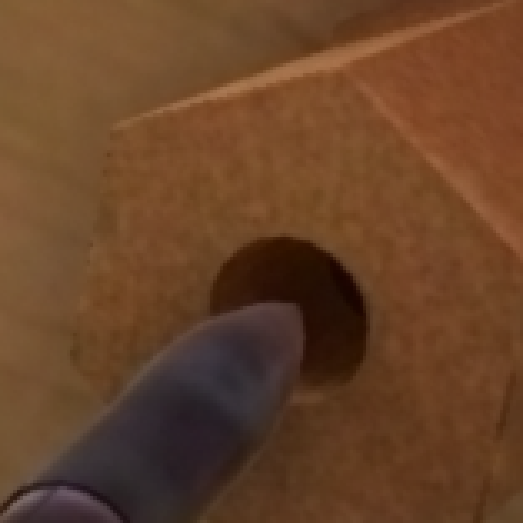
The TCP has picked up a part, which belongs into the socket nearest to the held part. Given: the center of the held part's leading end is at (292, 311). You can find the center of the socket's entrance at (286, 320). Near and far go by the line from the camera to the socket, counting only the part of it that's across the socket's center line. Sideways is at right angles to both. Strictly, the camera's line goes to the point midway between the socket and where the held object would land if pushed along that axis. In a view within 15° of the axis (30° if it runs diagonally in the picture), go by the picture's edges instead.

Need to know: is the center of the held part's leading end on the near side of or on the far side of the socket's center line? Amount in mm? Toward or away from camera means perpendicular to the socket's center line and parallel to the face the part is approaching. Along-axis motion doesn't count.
near side, 2.2 mm
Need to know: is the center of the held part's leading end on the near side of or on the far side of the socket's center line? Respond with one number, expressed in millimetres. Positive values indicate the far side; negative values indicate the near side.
-2.2
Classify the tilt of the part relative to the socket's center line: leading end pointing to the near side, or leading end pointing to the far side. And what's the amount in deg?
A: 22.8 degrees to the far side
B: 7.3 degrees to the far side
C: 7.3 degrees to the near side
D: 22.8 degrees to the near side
B
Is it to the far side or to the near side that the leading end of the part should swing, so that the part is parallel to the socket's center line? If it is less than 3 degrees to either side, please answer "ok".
near side
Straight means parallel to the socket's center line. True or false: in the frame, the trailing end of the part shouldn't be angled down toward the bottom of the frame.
True
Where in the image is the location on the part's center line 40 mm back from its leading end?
(123, 496)
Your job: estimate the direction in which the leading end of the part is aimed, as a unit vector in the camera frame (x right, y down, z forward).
[0.42, -0.22, 0.88]
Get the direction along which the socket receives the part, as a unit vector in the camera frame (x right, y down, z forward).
[0.58, -0.17, 0.80]
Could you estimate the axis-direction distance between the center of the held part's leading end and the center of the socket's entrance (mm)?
2.4 mm
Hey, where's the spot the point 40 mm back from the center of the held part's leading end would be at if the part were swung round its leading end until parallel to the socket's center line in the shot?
(22, 460)
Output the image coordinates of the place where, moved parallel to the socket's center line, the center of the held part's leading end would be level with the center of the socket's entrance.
(305, 304)
